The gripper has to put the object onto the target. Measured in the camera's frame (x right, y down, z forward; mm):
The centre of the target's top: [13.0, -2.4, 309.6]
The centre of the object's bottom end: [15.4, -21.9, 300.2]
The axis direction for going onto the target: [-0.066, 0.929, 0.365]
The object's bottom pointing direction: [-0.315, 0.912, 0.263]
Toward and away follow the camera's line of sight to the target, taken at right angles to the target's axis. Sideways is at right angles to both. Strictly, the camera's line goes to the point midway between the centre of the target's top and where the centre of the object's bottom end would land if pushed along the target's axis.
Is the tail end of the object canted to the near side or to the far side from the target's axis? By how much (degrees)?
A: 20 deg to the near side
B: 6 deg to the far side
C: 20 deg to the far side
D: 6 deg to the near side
B
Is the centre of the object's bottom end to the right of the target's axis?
Yes
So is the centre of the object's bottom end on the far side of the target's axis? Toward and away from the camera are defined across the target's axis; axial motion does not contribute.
No
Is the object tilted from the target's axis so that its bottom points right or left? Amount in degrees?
14 deg left
